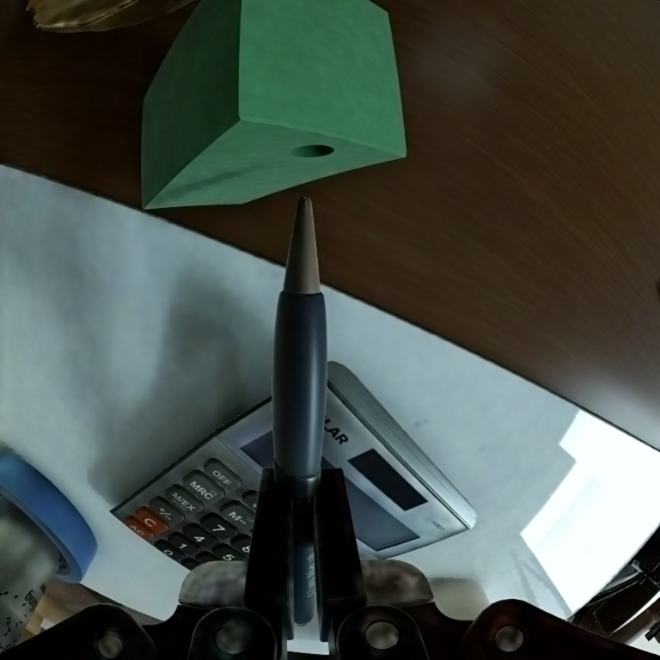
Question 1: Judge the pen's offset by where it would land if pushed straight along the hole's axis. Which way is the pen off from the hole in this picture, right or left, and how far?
Left, 2 mm
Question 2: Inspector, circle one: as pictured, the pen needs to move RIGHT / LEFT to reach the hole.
Right
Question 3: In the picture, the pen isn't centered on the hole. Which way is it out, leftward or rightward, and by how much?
Leftward, 2 mm
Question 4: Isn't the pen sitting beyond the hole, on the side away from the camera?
Yes
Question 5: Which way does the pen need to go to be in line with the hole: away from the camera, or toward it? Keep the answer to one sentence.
It needs to go toward the camera.
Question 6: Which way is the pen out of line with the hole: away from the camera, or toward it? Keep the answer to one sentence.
It is out of line away from the camera.
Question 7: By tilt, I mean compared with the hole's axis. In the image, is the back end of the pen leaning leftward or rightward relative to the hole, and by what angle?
Leftward, 7°
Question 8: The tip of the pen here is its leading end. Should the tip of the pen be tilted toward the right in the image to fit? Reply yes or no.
no
